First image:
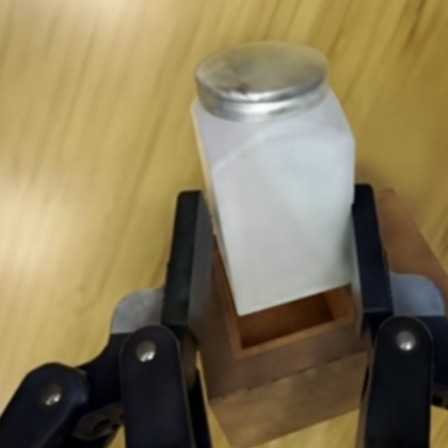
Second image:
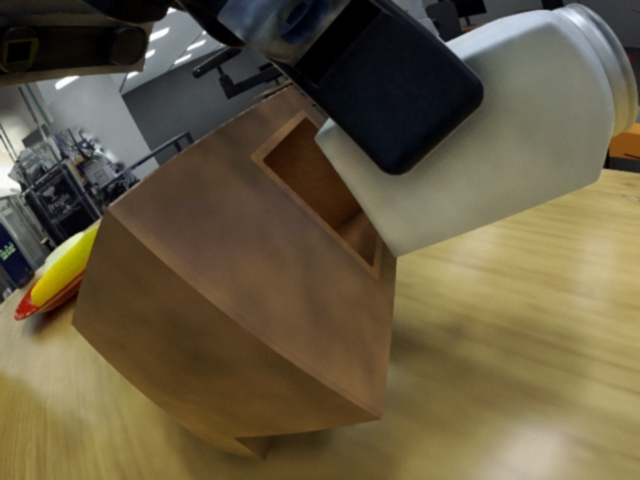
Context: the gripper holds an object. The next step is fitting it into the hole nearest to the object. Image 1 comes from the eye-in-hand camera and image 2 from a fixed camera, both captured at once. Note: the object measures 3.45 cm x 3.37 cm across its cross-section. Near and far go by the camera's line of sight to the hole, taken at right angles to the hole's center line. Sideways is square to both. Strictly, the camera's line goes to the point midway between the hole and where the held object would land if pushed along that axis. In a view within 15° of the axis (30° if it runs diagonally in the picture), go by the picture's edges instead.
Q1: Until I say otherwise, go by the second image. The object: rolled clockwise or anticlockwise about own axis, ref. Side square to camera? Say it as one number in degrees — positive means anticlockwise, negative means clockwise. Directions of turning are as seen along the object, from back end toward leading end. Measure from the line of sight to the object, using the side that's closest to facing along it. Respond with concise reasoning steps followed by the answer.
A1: Across its leading end, its midline runs from (330, 113) to (398, 218)
Square to the camera, that would run from (337, 111) to (395, 227)
So it's rolled about 20° anticlockwise
=> 20
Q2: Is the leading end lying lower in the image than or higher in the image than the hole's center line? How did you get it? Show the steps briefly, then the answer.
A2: Leading end at (367, 169), hole at (335, 181)
Gap along the axis ≈ 9.2 mm
Pushed straight in, it lands at (341, 189)
Its miss has a component of 9.5 px toward the bottom of the picture
Scale that way ≈ 3.76 px/mm
Offset = 9.5 / 3.76 = 2.5 mm
=> Lower
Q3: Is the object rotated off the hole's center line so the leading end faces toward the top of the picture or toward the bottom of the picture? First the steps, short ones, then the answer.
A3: Leading end at (367, 169)
50 mm back along its center line: (549, 86)
If it were straight, that would be at (528, 50)
The difference has a component of 41.9 px toward the bottom of the picture
At about 4.47 px/mm, that's 41.9 / 4.47 = 9.4 mm
Its back end leans asin(9.4 / 50) = 11° that way, so its leading end points toward the top of the picture
=> Up
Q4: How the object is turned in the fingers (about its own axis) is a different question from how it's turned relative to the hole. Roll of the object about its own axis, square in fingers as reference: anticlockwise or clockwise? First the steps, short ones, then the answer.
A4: Across its leading end, its midline runs from (330, 113) to (398, 218)
Square in the fingers, that would run from (336, 111) to (396, 226)
So it's rolled about 17° anticlockwise
=> Anticlockwise
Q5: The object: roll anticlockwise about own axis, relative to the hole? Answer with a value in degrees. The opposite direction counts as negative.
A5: 1
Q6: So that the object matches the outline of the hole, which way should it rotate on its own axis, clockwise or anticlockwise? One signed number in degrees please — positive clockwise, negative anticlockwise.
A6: 1
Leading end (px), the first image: (280, 260)
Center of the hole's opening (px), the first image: (282, 282)
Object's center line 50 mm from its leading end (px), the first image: (266, 121)
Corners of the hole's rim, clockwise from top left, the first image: (217, 254), (317, 226), (355, 313), (240, 350)
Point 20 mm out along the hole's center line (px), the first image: (278, 247)
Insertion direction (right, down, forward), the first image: [0.03, 0.68, 0.73]
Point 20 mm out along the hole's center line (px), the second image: (393, 135)
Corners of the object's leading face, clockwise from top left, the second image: (343, 97), (401, 188), (394, 260), (311, 138)
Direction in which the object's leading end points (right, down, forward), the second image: [-0.79, 0.33, 0.52]
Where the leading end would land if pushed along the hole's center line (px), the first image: (282, 276)
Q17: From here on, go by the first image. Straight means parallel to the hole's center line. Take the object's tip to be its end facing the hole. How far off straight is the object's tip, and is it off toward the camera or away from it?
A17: 11°, toward the camera
